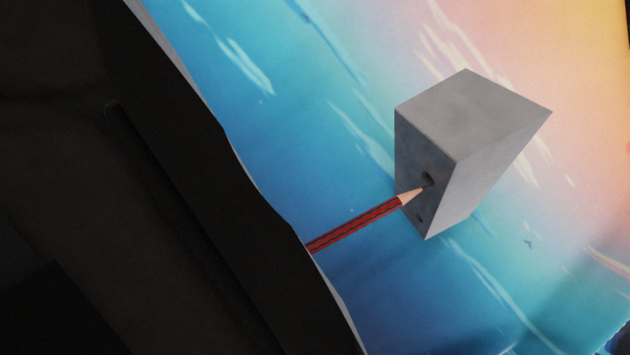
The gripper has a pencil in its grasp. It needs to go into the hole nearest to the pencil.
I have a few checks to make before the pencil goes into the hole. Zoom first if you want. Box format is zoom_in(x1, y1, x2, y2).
zoom_in(360, 150, 460, 250)
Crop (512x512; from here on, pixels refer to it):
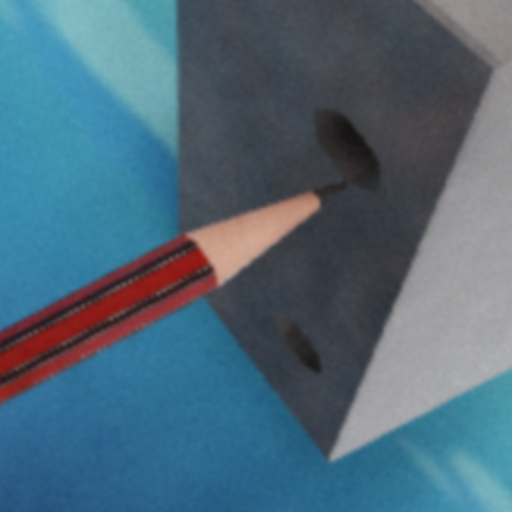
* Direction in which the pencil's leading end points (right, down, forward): [0.88, -0.48, -0.03]
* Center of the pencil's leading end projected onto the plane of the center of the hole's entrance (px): (355, 177)
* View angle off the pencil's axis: 67.5 deg
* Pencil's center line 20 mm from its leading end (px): (191, 265)
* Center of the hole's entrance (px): (346, 149)
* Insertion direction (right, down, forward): [0.88, -0.48, -0.04]
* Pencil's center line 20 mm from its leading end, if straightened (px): (191, 265)
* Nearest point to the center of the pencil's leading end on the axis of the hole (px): (338, 154)
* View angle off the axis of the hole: 67.5 deg
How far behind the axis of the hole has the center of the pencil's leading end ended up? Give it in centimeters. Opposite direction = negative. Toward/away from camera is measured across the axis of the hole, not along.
0.24
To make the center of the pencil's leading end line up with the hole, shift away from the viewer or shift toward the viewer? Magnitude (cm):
Toward, 0.24 cm
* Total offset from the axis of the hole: 0.40 cm
